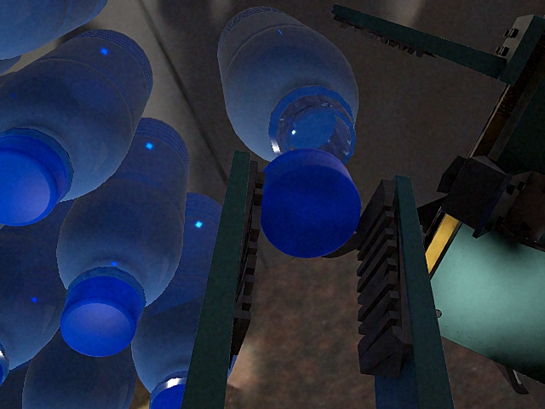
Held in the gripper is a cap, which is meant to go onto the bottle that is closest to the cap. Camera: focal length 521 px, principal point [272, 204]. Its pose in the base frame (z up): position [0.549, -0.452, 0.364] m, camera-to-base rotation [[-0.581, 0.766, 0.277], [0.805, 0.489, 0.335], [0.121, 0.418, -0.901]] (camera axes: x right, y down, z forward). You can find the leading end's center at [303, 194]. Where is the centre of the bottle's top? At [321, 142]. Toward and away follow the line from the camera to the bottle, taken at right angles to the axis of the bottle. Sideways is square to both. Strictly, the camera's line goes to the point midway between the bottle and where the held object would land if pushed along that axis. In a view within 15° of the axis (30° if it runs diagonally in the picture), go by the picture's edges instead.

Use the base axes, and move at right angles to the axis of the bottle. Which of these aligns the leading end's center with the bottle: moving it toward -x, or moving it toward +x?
-x

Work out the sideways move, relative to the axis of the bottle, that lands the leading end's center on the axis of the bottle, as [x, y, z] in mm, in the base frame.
[-11.9, 4.0, 0.0]

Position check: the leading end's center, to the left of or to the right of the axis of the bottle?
left

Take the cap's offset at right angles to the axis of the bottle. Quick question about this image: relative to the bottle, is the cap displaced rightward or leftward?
It's displaced leftward.

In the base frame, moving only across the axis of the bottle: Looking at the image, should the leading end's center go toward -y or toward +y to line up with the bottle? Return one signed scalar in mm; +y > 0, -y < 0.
+4

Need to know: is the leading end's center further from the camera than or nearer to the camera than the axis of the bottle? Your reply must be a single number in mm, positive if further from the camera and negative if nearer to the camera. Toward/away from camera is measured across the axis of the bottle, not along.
+2

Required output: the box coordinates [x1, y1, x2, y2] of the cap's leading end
[254, 148, 352, 237]

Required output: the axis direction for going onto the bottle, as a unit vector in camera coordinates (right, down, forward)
[-0.12, -0.42, 0.90]

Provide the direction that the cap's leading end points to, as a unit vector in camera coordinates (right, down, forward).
[-0.11, -0.44, 0.89]

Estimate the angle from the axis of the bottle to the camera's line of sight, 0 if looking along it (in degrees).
22

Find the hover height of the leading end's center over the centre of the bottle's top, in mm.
25

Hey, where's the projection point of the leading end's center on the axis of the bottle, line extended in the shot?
[338, 170]

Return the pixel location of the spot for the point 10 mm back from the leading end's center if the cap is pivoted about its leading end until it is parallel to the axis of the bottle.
[309, 209]

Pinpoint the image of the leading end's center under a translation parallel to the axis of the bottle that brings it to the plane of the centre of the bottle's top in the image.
[290, 164]

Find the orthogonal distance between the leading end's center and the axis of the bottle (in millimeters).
13
